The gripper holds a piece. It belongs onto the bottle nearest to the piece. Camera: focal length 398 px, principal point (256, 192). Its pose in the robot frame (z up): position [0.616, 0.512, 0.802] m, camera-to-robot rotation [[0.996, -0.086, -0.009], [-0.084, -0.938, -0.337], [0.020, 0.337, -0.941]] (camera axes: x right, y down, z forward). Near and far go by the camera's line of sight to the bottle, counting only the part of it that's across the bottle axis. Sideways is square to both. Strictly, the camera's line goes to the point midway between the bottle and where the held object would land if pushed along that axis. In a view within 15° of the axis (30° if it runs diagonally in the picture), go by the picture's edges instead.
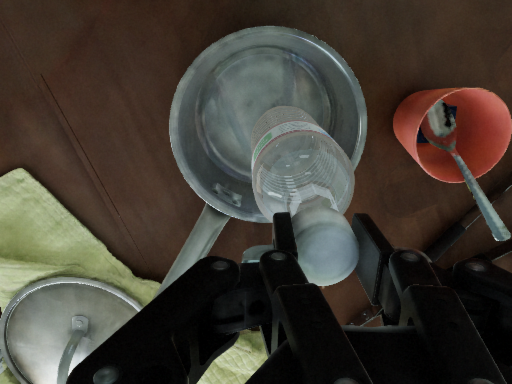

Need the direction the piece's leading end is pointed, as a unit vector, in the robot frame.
[0.00, 0.00, -1.00]
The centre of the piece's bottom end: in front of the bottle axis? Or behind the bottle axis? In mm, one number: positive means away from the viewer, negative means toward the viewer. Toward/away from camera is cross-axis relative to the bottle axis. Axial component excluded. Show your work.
Leading end at (316, 237), bottle at (315, 213)
Gap along the axis ≈ 33.5 mm
Pushed straight on, it lands at (306, 208)
Its miss has a component of 8.5 px toward the viewer
Scale that way ≈ 1.77 px/mm
Offset = 8.5 / 1.77 = 4.8 mm
Answer: -4.8
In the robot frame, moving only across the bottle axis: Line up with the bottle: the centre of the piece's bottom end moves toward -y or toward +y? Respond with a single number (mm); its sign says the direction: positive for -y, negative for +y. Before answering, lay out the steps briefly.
Move to the right ≈ 3.5 mm, along [0.95, 0.30, 0.00]
Move away from the viewer ≈ 4.8 mm, along [0.30, -0.95, 0.00]
y: 3.5 × 0.3 + 4.8 × -0.95 = -3.5 mm
Answer: 3.5
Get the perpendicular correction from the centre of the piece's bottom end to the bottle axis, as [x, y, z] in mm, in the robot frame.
[4.7, -3.5, 0.0]
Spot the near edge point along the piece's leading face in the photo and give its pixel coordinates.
(305, 207)
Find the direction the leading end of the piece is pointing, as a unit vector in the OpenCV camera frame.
[-0.02, -0.34, 0.94]
